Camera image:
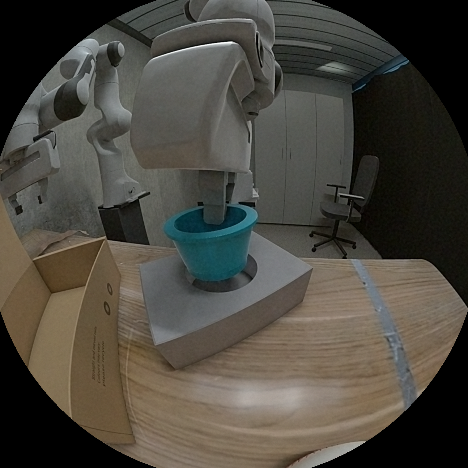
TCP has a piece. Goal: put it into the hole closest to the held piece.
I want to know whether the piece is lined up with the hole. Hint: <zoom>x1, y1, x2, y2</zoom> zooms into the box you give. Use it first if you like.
<zoom>160, 210, 300, 350</zoom>
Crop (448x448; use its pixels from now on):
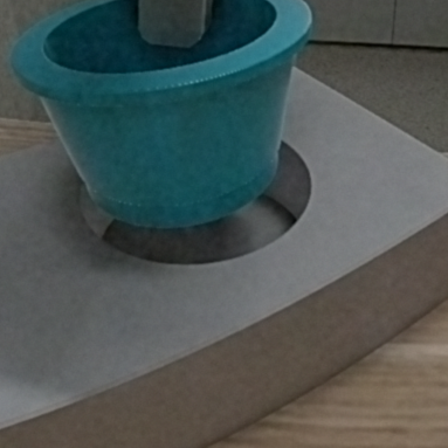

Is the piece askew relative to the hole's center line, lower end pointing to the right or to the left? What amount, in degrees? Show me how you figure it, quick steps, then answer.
Lower end at (181, 164)
30 mm back along its center line: (165, 68)
If it were straight, that would be at (171, 68)
The difference has a component of 6.4 px to the left
At about 3.89 px/mm, that's 6.4 / 3.89 = 1.6 mm
Its upper end leans asin(1.6 / 30) = 3° that way, so its lower end points to the right
Final answer: right, 3°

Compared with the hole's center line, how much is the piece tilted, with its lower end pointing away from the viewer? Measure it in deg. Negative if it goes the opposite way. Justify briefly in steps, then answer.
If it were straight, the piece would be seen about 55° from end-on
It's seen about 56° from end-on
Its upper end leans 56 - 55 = 1° away from the viewer, so its lower end points toward the viewer
Final answer: -1

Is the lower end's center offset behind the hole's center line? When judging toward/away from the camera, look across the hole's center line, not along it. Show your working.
Lower end at (181, 164), hole at (194, 181)
Gap along the axis ≈ 3.2 mm
Pushed straight in, it lands at (182, 173)
Its miss has a component of 8.8 px away from the viewer
Scale that way ≈ 2.1 px/mm
Offset = 8.8 / 2.1 = 4.2 mm
Final answer: yes
